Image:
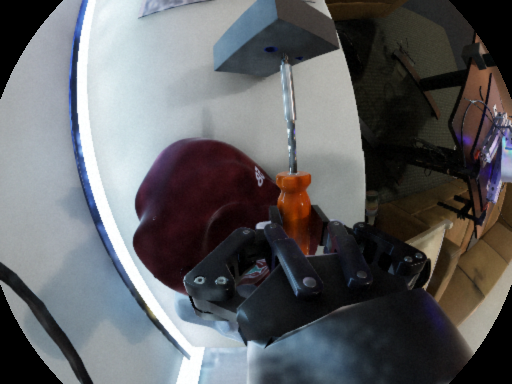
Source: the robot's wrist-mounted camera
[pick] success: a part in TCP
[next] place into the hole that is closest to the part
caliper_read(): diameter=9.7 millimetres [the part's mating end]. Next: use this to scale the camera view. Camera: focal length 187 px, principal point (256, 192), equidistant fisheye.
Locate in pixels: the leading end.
(284, 53)
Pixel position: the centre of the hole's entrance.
(270, 49)
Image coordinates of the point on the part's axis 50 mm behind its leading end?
(289, 108)
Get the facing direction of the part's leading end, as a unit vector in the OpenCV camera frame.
[-0.08, -0.96, -0.28]
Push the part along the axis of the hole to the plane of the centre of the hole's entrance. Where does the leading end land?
(283, 46)
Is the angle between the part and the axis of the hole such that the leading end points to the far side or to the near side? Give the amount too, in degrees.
0 degrees
